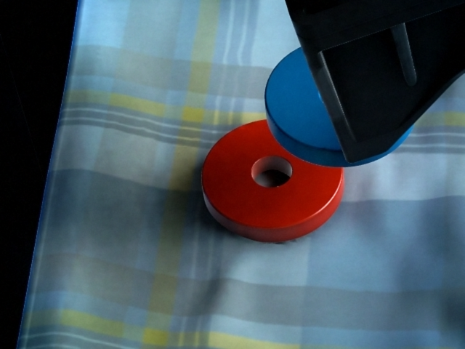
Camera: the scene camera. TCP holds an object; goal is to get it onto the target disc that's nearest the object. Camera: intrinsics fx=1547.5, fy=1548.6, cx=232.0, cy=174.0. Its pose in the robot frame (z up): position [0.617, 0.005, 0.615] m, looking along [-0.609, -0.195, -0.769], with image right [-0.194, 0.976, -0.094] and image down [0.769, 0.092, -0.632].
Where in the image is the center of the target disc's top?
(271, 171)

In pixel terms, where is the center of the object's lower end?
(341, 109)

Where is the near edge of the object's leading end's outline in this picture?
(347, 168)

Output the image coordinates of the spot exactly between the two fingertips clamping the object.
(348, 93)

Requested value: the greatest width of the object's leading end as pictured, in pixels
151

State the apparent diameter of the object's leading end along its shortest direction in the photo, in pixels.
113

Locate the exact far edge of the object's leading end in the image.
(335, 54)

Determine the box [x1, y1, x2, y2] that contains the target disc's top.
[201, 117, 344, 228]

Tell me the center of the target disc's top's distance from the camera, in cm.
48.8 cm

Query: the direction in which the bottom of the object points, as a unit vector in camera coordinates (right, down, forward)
[0.08, 0.62, 0.78]

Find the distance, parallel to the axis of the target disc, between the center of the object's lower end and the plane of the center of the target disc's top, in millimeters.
29 mm

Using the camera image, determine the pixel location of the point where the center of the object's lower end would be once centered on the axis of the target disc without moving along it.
(264, 109)

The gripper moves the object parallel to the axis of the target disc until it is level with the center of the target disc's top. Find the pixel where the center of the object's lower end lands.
(344, 172)

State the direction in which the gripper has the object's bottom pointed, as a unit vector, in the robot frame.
[-0.01, -0.02, -1.00]

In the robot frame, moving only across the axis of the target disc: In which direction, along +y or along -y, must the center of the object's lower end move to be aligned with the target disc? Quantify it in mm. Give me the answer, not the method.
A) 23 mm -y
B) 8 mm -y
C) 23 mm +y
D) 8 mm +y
A

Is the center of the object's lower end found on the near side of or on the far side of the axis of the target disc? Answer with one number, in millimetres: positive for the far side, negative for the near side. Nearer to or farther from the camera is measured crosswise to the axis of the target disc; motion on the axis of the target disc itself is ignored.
-3

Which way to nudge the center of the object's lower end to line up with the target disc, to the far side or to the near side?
far side

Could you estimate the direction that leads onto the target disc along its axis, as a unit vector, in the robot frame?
[0.00, 0.00, -1.00]

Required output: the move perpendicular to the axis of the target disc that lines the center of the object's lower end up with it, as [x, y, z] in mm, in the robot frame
[2.4, -22.9, 0.0]

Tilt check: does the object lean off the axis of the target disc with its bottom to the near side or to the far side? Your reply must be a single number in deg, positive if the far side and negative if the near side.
1

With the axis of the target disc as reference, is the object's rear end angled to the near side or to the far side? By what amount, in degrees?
1° to the near side

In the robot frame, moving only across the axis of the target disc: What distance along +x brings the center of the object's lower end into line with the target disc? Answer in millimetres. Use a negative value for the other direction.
2
